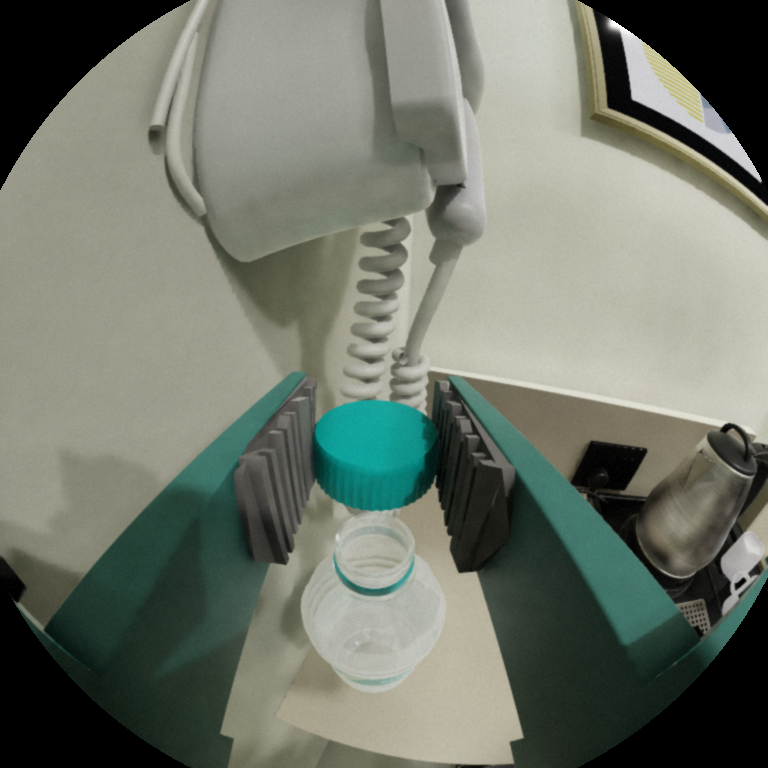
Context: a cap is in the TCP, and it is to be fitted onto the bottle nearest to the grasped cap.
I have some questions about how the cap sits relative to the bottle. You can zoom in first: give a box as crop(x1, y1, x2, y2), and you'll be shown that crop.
crop(240, 390, 510, 660)
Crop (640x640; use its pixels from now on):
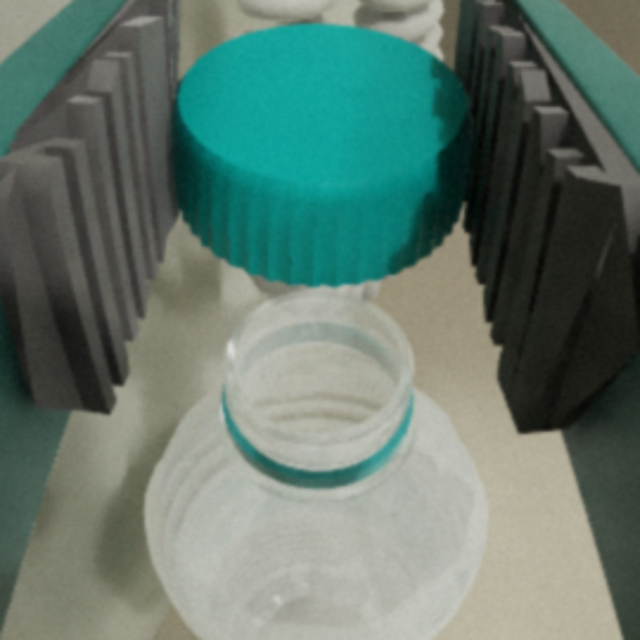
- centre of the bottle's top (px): (318, 358)
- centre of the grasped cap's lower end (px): (320, 180)
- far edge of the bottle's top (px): (319, 285)
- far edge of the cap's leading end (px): (321, 101)
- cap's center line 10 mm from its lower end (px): (322, 106)
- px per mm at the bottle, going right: 6.9
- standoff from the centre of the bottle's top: 36 mm
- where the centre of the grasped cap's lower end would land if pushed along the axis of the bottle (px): (317, 355)
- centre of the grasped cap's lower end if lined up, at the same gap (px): (320, 183)
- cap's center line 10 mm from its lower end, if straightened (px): (321, 109)

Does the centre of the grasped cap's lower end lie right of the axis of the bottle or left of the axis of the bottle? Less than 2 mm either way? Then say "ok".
ok

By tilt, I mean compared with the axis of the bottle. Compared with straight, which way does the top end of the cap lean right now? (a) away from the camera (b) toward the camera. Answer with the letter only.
a

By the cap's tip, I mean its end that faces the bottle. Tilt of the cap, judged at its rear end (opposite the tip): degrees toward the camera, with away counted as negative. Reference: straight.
-3°
